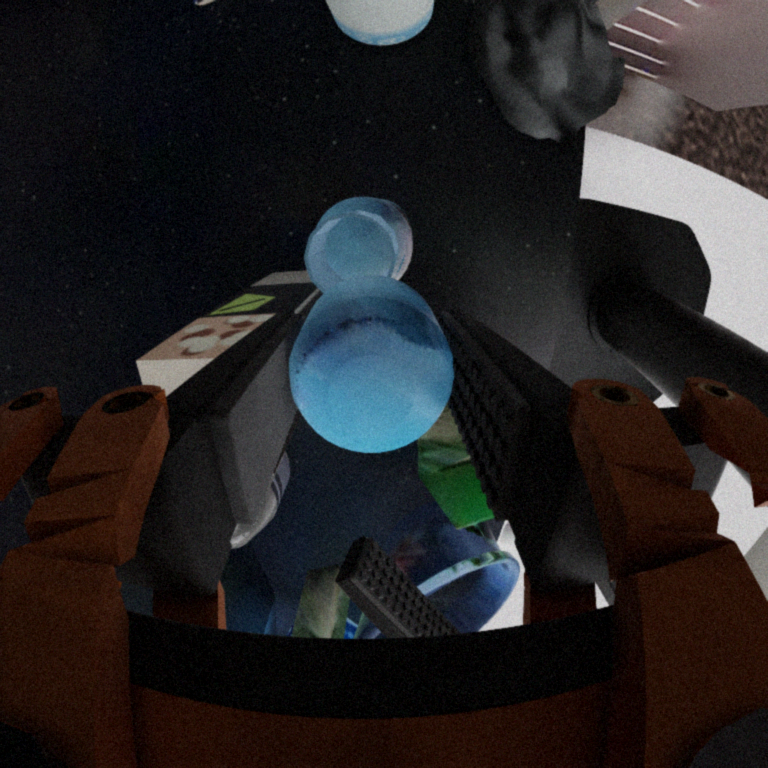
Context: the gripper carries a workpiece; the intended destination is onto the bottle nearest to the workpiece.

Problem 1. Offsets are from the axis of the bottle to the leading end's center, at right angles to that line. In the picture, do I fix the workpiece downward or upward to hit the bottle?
Fix it upward in the picture.

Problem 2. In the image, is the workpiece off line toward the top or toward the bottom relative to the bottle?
Toward the bottom

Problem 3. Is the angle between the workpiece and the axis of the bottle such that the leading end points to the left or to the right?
Left

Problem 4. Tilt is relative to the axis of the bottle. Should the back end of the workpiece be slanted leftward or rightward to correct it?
It should be slanted leftward.
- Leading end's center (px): (371, 342)
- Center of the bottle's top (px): (349, 258)
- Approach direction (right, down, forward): [0.06, -0.45, 0.89]
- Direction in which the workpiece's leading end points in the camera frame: [-0.03, -0.44, 0.90]
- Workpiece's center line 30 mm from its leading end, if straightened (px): (358, 390)
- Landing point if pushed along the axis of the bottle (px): (379, 310)
